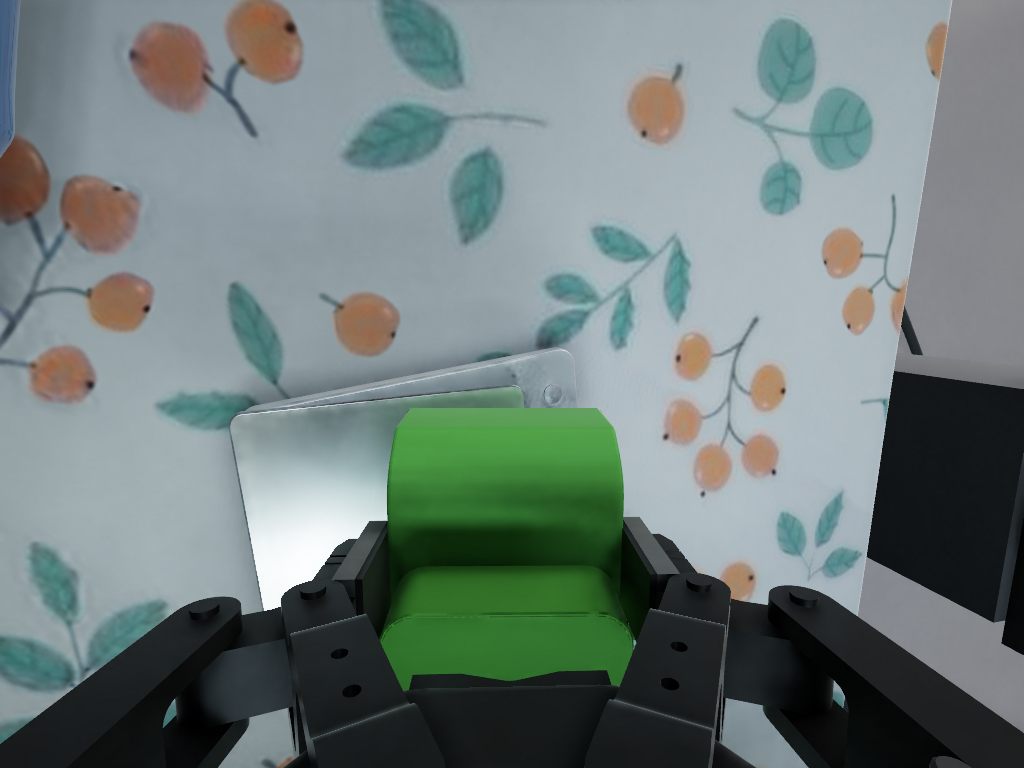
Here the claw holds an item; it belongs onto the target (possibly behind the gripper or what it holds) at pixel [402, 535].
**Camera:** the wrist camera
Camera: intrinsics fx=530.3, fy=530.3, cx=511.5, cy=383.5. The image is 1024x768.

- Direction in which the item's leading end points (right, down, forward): [-0.02, -0.18, 0.98]
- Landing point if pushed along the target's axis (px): [494, 484]
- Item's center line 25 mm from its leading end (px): [505, 532]
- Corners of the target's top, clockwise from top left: [224, 414], [524, 376], [543, 631], [276, 699]
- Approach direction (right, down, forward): [-0.27, -0.16, 0.95]
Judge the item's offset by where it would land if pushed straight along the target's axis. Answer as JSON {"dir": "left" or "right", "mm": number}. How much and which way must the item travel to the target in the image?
{"dir": "left", "mm": 36.4}
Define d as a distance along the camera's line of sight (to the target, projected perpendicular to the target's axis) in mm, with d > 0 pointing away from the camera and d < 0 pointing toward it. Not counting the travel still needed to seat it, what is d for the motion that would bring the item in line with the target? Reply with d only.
3.8
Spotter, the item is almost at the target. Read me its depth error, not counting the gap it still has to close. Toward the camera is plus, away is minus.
+3.8 mm
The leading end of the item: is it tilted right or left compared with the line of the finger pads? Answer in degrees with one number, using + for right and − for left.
0
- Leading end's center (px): [504, 498]
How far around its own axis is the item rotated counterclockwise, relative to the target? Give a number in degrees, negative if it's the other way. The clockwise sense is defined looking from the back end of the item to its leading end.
-5
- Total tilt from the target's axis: 14°
